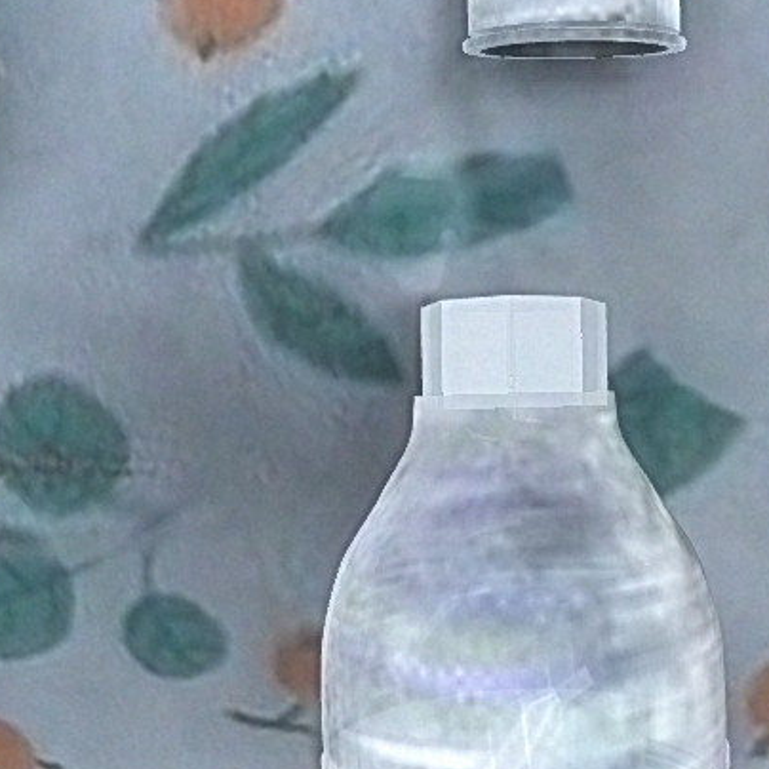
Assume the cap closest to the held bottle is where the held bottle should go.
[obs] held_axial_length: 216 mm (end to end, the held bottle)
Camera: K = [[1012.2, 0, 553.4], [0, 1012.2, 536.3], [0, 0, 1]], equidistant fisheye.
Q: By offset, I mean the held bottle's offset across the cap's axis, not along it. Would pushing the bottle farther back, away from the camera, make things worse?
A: No
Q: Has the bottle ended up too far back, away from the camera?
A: No
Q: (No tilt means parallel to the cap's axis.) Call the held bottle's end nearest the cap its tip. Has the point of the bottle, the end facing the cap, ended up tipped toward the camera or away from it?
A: Away from it
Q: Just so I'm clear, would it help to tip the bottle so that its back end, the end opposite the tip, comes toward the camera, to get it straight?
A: No
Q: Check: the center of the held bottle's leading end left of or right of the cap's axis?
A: left
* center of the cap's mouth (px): x=574, y=49
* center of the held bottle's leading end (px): x=513, y=304
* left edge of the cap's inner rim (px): x=479, y=51
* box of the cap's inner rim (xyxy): [482, 40, 668, 57]
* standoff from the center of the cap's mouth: 36.0 mm
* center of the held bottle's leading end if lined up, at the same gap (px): x=579, y=292
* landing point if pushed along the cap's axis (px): x=506, y=44
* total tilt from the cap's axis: 14 degrees
